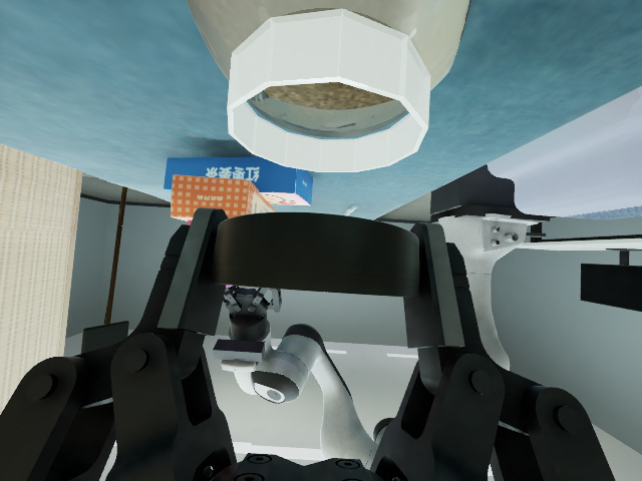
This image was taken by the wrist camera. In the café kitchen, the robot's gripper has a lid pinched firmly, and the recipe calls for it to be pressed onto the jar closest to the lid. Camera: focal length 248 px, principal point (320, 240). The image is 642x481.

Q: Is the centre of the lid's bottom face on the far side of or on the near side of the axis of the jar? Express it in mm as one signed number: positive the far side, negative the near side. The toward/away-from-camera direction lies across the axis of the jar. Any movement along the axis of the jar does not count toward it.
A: 10.5
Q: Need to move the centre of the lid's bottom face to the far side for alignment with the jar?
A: No
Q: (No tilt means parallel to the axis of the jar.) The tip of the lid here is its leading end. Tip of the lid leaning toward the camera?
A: No
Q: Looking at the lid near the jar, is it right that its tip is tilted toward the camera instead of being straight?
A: No
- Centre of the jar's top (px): (325, 142)
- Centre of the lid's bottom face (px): (318, 240)
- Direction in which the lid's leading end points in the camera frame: [0.07, -0.98, 0.19]
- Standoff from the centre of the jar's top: 29.9 mm
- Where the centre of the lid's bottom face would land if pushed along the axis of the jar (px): (323, 155)
